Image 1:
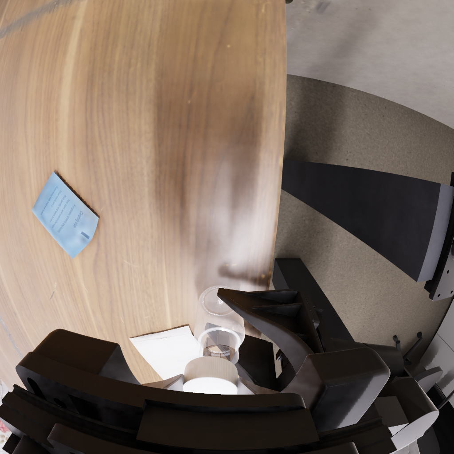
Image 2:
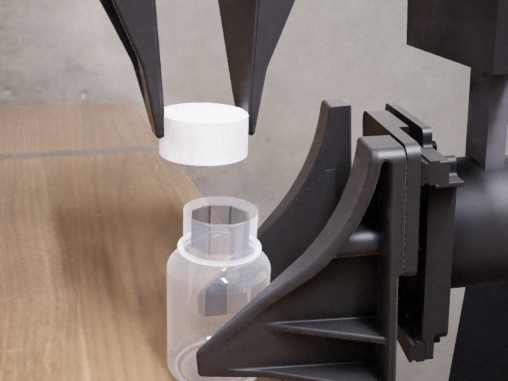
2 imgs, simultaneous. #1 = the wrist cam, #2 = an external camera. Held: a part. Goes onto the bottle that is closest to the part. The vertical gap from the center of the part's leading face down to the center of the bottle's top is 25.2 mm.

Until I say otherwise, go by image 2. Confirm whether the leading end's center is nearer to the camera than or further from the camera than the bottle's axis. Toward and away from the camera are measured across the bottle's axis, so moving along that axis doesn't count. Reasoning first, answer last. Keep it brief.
Image 2: leading end at (203, 153), bottle at (220, 215)
Image 1: leading end at (211, 372), bottle at (218, 355)
Let g be the gap along the axis, d the offset away from image 2's camera, and s the offset to the right in image 2
s ≈ -7.6 mm
In image 2 it looks 26.0 mm out along the axis: 0.92 g + 0.38 d + 0.01 s = 26.0
In image 1 it looks 13.0 mm out along the axis: 0.76 g - 0.63 d + 0.18 s = 13.0
Solving: g = 25.2 mm, d = 7.6 mm
Answer: further
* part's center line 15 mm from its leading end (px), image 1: (210, 389)
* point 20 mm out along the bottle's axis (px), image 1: (218, 374)
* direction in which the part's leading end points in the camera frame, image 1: [-0.01, -0.29, 0.96]
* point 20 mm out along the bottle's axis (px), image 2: (221, 170)
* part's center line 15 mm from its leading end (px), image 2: (204, 118)
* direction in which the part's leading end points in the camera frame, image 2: [-0.04, 0.94, 0.34]
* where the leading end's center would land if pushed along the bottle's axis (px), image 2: (202, 208)
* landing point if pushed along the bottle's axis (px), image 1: (212, 347)
